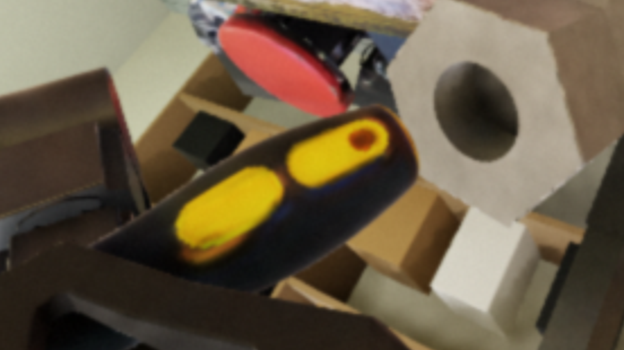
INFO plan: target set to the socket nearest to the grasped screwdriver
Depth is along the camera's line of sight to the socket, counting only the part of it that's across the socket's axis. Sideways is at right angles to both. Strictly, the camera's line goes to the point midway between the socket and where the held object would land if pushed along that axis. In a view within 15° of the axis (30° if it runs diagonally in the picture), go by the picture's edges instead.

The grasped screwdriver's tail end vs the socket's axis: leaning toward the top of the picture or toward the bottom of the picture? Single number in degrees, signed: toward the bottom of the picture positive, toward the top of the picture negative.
0.9
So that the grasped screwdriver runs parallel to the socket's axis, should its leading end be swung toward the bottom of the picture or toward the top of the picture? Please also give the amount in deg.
down, 0.9°
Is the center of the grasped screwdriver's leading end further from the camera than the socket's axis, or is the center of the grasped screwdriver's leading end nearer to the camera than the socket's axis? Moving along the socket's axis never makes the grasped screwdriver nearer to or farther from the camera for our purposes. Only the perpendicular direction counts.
nearer
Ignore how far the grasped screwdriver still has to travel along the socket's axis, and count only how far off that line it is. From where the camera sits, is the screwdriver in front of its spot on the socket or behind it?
in front
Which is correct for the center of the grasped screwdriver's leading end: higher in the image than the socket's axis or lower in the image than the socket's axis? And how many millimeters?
higher, 2.3 mm
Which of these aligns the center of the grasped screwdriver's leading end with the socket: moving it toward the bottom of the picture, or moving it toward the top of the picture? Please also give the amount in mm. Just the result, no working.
down, 2.3 mm
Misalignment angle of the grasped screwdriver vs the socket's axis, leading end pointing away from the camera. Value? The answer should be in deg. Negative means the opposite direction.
-16.8
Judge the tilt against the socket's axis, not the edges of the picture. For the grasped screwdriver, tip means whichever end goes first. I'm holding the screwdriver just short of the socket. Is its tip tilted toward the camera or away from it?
Toward the camera.
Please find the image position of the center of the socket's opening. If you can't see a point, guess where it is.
(474, 112)
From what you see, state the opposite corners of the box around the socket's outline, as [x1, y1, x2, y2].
[433, 61, 518, 162]
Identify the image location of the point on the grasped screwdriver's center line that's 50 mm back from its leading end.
(223, 235)
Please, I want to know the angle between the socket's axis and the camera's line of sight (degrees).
41.7°
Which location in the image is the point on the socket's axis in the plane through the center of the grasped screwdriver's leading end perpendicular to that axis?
(398, 151)
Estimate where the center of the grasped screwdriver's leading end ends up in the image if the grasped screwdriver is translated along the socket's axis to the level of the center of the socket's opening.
(476, 102)
